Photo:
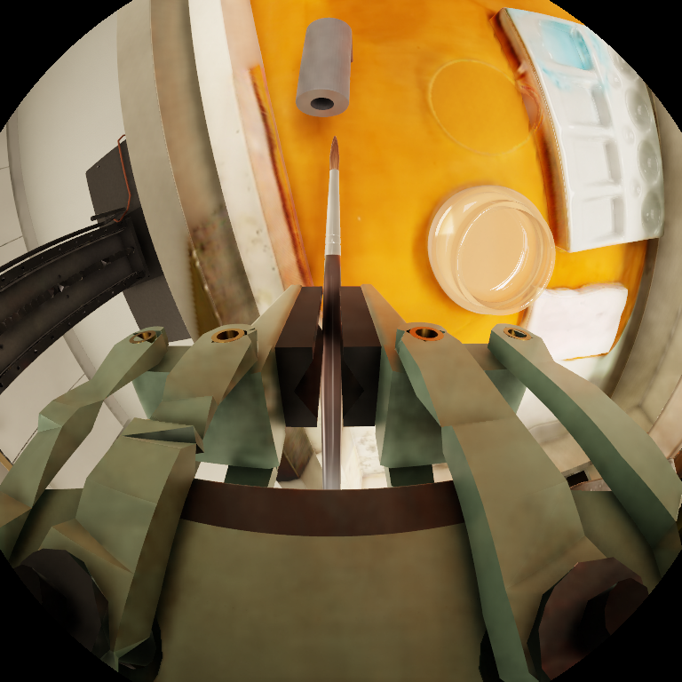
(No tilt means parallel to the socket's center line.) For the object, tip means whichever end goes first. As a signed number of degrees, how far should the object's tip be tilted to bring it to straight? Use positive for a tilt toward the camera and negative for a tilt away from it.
+5°
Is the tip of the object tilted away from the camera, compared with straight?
Yes
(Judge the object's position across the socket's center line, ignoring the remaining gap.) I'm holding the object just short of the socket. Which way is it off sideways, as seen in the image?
Right.
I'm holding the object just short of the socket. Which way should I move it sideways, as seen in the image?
Left.
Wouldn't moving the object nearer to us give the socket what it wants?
Yes
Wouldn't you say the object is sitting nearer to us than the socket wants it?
No
